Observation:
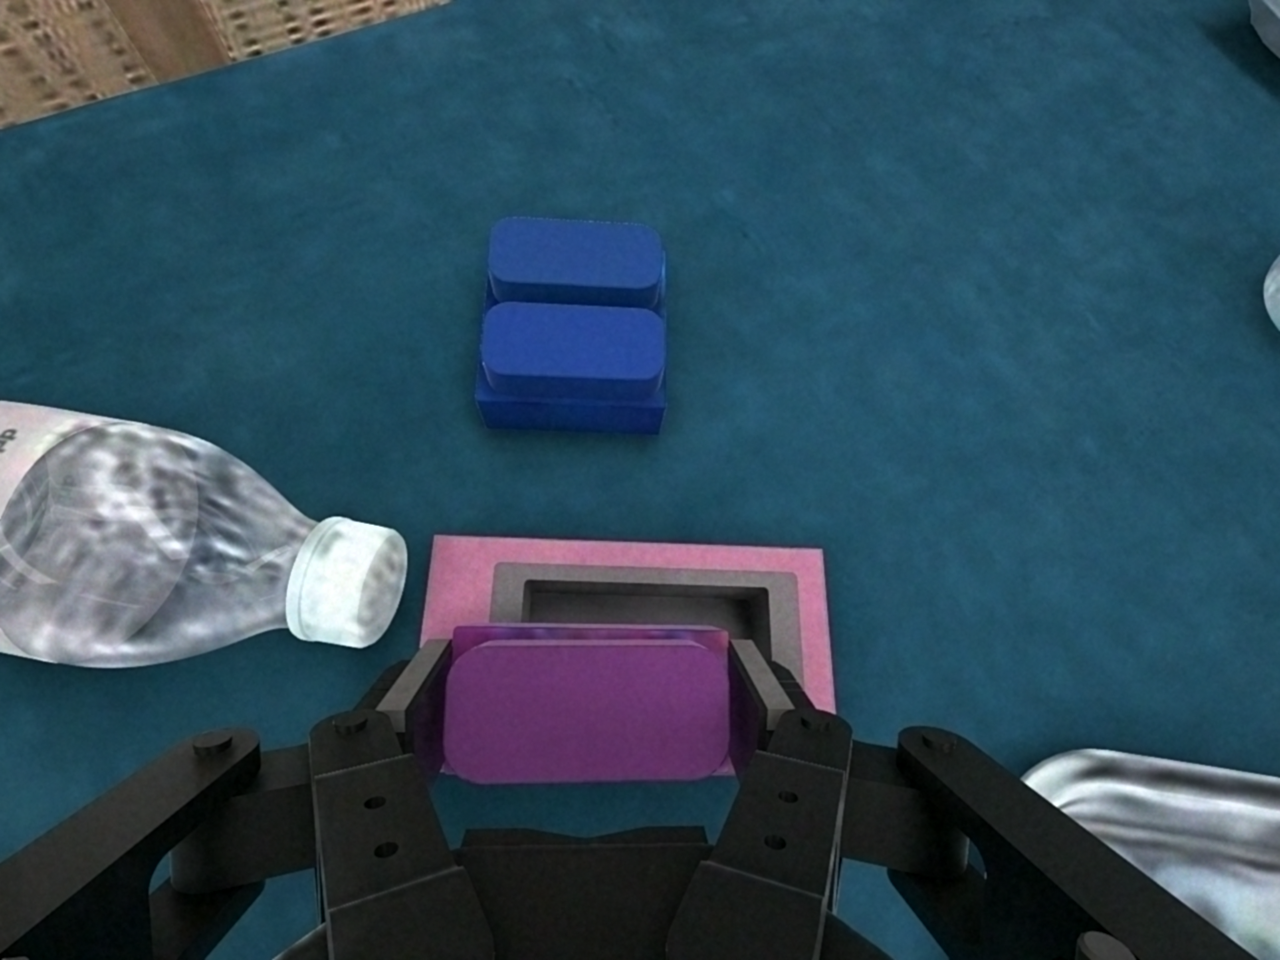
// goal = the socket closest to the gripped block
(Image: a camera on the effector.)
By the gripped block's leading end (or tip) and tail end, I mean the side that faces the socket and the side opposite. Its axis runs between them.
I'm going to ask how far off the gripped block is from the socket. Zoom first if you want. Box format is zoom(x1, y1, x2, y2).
zoom(320, 290, 990, 960)
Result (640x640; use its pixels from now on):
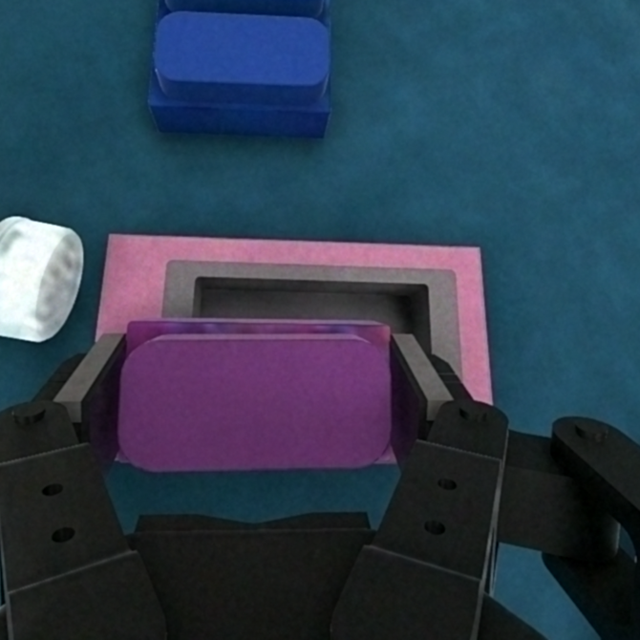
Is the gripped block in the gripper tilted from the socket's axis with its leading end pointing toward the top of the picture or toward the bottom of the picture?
up
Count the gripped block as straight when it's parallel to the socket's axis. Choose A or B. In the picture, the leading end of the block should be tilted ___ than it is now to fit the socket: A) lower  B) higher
A
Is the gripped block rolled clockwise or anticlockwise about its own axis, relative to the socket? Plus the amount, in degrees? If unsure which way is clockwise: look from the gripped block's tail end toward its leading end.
anticlockwise, 1 degree
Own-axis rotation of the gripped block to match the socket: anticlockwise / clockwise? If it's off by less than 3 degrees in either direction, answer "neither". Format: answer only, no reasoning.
neither
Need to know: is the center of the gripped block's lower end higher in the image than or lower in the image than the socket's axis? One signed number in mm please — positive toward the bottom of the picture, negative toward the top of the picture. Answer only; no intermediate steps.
9.0
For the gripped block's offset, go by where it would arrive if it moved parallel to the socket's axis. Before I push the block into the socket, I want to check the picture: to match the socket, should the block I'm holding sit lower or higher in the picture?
higher
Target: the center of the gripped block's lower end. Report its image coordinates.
(260, 378)
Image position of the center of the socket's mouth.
(312, 345)
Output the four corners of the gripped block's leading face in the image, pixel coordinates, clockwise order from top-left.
(145, 317), (375, 320), (375, 440), (137, 440)
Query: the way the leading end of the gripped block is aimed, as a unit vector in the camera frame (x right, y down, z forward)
[-0.07, 0.18, 0.98]
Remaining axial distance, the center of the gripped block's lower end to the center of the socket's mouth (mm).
Unclear from nearly end-on: roughly 0 to 16 mm. A side view would help.
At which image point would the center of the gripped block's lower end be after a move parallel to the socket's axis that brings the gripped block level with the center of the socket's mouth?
(260, 379)
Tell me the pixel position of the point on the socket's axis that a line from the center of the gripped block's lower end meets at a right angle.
(314, 343)
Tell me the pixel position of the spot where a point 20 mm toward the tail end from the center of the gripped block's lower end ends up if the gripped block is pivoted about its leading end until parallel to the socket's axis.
(260, 376)
